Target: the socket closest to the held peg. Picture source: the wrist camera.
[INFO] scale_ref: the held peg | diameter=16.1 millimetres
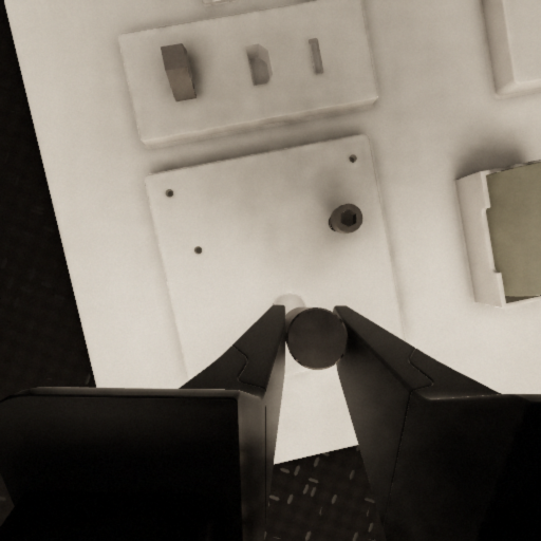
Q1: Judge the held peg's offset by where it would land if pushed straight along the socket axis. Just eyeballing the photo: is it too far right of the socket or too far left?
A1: It's too far right.

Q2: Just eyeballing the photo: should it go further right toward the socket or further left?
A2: It should go further left.

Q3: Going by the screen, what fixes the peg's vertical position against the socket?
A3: Bring it higher

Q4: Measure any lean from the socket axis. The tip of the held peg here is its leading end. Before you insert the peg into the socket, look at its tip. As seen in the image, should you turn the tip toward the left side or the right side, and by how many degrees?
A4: The left side, 4 degrees

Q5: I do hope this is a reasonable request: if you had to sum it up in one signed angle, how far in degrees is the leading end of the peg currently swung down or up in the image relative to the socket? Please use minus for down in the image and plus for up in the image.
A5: -9°

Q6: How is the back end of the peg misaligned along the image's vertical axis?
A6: Tilted up

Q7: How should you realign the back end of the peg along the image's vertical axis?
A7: Tilt it down
